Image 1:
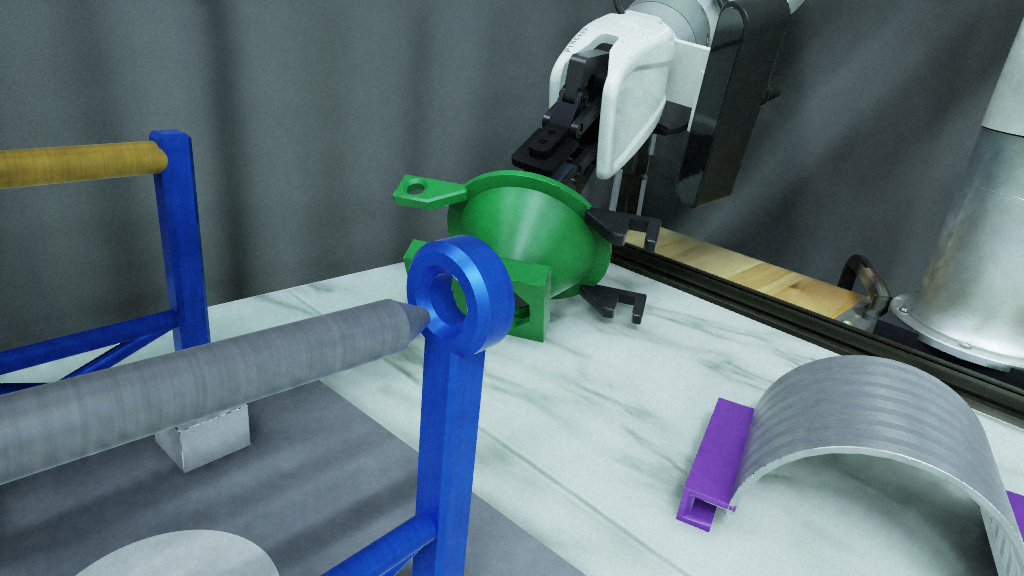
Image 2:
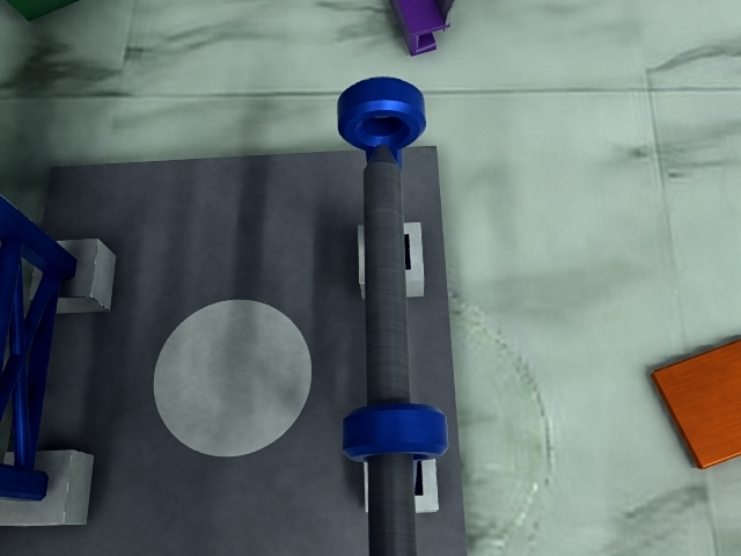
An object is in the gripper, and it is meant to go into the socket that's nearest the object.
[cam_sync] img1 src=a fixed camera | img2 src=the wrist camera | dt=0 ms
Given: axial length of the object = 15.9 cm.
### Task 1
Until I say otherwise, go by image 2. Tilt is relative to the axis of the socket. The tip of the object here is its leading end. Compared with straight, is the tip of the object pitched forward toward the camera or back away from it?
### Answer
The tip is pitched back away from the camera.
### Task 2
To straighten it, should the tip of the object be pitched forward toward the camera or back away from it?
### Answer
The tip should be pitched forward toward the camera.
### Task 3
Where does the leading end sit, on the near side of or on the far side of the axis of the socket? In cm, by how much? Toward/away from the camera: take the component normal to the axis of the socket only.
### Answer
Far side, 0.25 cm
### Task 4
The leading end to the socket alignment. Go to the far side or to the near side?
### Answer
Near side
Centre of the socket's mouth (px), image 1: [440, 302]
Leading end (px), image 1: [425, 316]
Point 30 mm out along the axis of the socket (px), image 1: [326, 340]
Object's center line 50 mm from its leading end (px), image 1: [201, 381]
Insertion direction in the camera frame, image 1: [0.66, -0.23, 0.71]
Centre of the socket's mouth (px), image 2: [382, 132]
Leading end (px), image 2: [381, 147]
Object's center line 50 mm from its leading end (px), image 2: [385, 293]
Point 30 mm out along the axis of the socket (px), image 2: [385, 217]
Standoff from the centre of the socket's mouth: 0.41 cm
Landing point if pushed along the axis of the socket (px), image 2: [381, 136]
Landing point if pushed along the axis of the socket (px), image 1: [438, 311]
